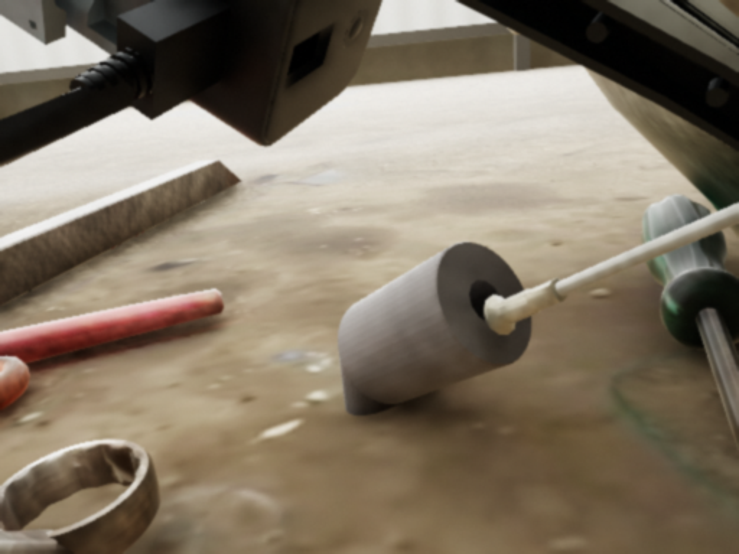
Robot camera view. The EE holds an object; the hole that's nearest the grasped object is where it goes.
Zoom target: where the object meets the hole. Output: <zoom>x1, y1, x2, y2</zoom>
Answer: <zoom>450, 230, 630, 410</zoom>
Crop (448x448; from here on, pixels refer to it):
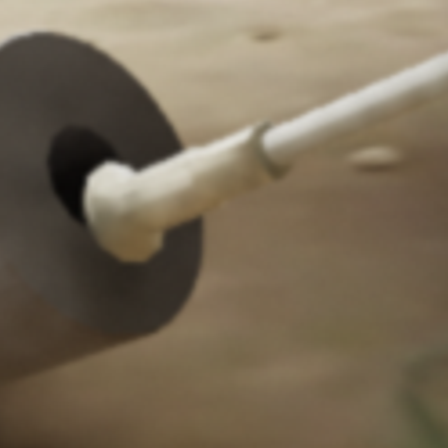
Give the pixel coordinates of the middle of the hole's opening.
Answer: [90, 178]
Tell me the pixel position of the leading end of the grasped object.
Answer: [108, 219]
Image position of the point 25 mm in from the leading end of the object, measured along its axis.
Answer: [341, 120]
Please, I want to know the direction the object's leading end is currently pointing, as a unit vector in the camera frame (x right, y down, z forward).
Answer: [-0.58, 0.36, 0.73]
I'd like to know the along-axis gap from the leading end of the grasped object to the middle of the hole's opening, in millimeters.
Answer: 1.7 mm
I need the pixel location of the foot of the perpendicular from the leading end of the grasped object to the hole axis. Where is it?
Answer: [103, 172]
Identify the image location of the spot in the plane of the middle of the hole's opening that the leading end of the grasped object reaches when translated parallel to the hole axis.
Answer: [94, 225]
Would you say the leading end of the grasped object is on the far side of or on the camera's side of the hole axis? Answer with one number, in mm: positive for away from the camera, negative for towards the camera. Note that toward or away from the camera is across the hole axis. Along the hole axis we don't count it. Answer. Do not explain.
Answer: -2.3
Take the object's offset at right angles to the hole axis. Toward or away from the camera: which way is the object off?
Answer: Toward the camera
